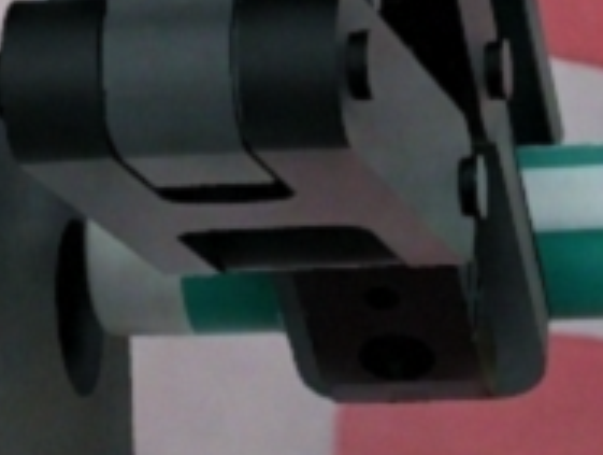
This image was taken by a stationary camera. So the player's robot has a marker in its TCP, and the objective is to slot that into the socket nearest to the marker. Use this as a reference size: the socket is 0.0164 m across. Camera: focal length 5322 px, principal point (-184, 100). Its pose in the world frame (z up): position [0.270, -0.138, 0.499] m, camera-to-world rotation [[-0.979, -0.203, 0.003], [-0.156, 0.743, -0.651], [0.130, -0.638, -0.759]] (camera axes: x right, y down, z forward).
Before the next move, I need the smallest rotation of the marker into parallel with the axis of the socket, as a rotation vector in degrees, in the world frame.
[0, 2, -1]

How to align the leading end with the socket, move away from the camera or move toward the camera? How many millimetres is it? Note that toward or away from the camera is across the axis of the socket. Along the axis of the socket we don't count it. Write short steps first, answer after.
Leading end at (100, 256), socket at (79, 307)
Gap along the axis ≈ 2.2 mm
Pushed straight in, it lands at (76, 257)
Its miss has a component of 0.8 px toward the camera
Scale that way ≈ 2.84 px/mm
Offset = 0.8 / 2.84 = 0.3 mm
=> away, 0.3 mm

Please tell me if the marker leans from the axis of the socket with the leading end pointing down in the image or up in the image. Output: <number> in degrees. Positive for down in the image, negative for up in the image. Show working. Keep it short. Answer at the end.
Leading end at (100, 256)
30 mm back along its center line: (427, 240)
If it were straight, that would be at (425, 237)
The difference has a component of 3.0 px down in the image
At about 11.23 px/mm, that's 3.0 / 11.23 = 0.3 mm
Its tail end leans asin(0.3 / 30) = 1° that way, so its leading end points up in the image
=> -1

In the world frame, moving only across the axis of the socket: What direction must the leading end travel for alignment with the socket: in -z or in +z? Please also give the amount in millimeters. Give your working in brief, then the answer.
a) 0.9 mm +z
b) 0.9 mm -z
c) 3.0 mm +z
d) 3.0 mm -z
Move down in the image ≈ 4.6 mm, along [-0.26, 0.76, -0.60]
Move away from the camera ≈ 0.3 mm, along [-0.30, -0.65, -0.69]
z: 4.6 × -0.6 + 0.3 × -0.69 = -3.0 mm
=> d

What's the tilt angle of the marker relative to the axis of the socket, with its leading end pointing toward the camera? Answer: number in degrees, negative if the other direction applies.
2
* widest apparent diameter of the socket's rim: 180 px
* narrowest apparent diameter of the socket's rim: 46 px
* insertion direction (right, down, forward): [-0.95, 0.07, 0.30]
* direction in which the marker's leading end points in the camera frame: [-0.96, 0.06, 0.28]
